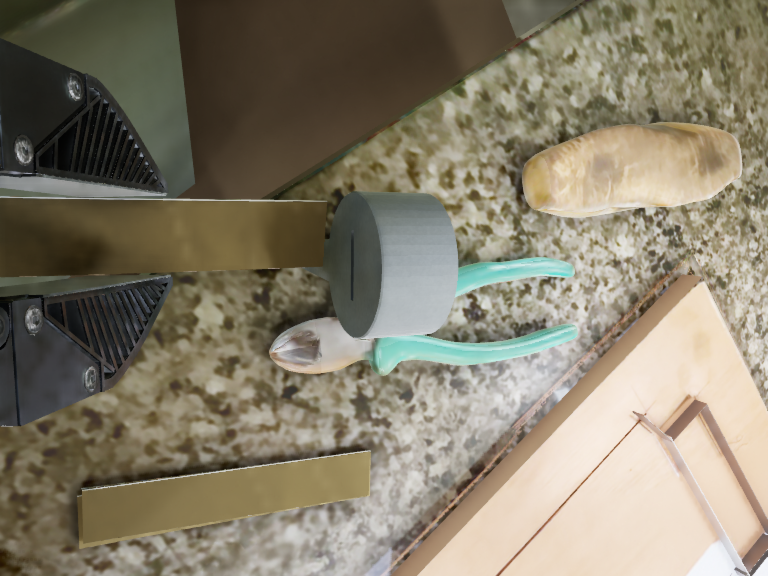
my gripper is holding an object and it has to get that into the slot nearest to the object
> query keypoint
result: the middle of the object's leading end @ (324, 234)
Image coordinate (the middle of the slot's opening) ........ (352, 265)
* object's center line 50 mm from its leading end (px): (176, 235)
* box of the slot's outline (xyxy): [350, 230, 353, 301]
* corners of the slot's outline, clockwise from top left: (351, 230), (353, 230), (353, 301), (350, 300)
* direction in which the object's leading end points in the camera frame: [0.91, -0.04, 0.42]
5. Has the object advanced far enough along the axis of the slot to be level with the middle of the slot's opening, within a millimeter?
no
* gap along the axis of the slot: 9.5 mm
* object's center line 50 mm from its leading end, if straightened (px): (175, 234)
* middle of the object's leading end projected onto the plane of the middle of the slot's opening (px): (349, 233)
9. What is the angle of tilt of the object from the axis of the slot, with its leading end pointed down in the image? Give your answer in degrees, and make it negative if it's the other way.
0
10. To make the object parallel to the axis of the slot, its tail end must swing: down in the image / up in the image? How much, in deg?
0 degrees
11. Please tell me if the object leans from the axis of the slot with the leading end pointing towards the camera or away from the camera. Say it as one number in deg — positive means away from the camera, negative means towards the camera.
0
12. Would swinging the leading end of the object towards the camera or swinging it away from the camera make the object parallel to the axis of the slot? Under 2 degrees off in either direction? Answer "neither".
neither
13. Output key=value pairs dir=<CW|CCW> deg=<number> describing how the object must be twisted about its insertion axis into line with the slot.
dir=CCW deg=12
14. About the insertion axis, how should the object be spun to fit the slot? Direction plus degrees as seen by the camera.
CCW 12°
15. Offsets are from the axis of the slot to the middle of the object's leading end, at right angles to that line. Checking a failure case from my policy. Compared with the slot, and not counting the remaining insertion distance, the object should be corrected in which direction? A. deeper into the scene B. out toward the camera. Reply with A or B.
B
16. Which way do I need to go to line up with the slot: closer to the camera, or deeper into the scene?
Closer to the camera.
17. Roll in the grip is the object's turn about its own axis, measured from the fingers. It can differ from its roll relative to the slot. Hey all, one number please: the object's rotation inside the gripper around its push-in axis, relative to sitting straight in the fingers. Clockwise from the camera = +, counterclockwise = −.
14°
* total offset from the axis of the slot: 11.4 mm
